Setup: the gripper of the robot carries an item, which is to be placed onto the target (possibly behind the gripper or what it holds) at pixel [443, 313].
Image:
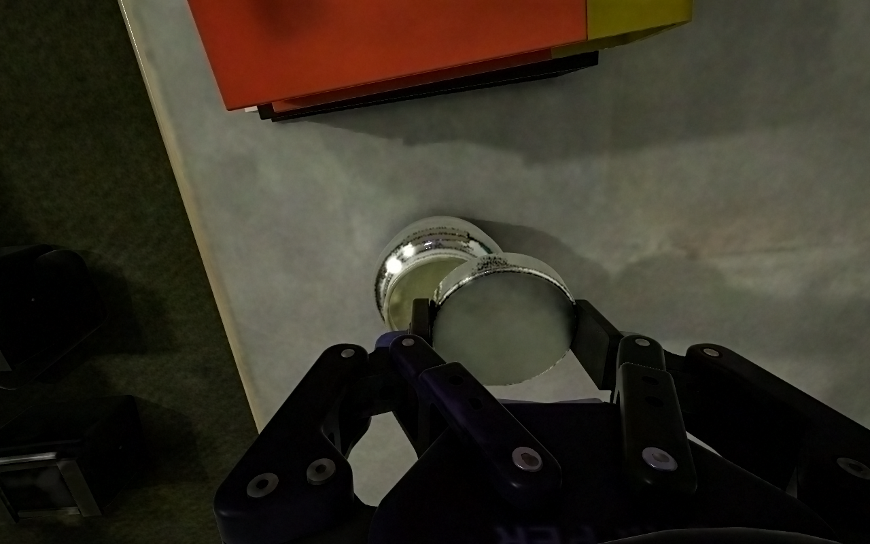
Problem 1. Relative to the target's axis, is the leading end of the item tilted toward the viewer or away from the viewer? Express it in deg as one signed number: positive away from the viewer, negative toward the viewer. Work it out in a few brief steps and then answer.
If it were straight, the item would be seen about 31° from end-on
It's seen about 38° from end-on
Its back end leans 38 - 31 = 7° away from the viewer, so its leading end points toward the viewer
Answer: -7
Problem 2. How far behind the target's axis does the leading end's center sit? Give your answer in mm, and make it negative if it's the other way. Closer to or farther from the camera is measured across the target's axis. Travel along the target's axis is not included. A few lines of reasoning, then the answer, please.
Leading end at [498, 315], target at [443, 313]
Gap along the axis ≈ 19.6 mm
Pushed straight on, it lands at [491, 295]
Its miss has a component of 8.6 px toward the viewer
Scale that way ≈ 1.77 px/mm
Offset = 8.6 / 1.77 = 4.9 mm
Answer: -4.9
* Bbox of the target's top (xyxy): [383, 256, 504, 363]
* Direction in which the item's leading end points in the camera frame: [-0.02, -0.50, 0.87]
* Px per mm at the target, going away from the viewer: 1.7
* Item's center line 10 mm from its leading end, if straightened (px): [502, 326]
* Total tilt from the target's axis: 7°
